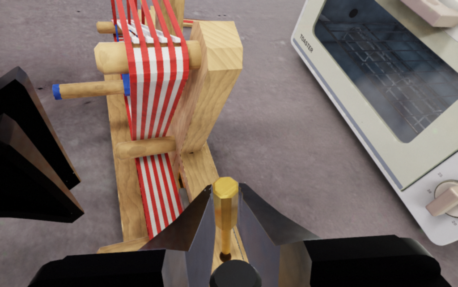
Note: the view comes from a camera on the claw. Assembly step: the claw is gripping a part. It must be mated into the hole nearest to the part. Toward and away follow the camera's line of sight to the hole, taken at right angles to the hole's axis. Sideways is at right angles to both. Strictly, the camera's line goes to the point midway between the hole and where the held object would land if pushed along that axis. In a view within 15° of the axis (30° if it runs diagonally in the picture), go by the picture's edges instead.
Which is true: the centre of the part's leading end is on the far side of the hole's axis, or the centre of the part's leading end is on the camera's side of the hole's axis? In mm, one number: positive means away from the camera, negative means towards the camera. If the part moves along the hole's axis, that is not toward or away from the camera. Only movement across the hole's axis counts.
3

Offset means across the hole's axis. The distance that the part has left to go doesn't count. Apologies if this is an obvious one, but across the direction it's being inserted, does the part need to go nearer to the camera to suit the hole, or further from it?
nearer

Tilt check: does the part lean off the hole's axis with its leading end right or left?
right

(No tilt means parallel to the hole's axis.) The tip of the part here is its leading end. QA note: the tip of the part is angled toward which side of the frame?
Right

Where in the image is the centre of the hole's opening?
(225, 256)

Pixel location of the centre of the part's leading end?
(226, 250)

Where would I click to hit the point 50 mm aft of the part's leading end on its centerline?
(225, 213)

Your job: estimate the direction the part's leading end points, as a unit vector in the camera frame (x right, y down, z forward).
[0.00, 0.67, 0.75]

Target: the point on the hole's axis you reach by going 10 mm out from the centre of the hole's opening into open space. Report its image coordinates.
(228, 251)

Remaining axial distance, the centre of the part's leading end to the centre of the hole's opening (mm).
2 mm

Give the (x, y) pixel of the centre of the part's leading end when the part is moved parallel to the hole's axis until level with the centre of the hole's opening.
(225, 251)

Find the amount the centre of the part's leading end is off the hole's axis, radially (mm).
3 mm
